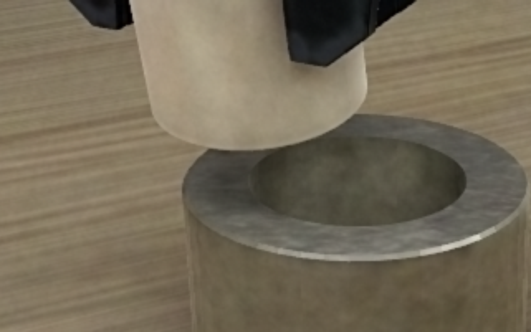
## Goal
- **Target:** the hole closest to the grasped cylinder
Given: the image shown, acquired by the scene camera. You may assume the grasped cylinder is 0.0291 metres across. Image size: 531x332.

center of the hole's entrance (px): (358, 179)
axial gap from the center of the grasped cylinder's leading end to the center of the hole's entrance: 12.4 mm
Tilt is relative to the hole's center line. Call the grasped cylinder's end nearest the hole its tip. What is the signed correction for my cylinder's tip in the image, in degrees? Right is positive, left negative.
-5°
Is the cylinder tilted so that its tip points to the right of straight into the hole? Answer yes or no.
yes
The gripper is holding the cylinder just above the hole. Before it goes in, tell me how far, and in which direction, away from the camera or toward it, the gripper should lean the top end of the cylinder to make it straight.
7 degrees, away from the camera
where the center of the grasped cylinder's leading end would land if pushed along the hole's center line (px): (264, 179)
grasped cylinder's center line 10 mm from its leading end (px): (249, 29)
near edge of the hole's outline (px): (362, 226)
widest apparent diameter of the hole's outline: 218 px
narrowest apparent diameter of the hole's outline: 90 px
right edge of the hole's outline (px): (466, 177)
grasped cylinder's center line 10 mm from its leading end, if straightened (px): (256, 25)
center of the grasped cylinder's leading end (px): (260, 95)
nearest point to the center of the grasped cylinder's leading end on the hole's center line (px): (356, 95)
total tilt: 9°
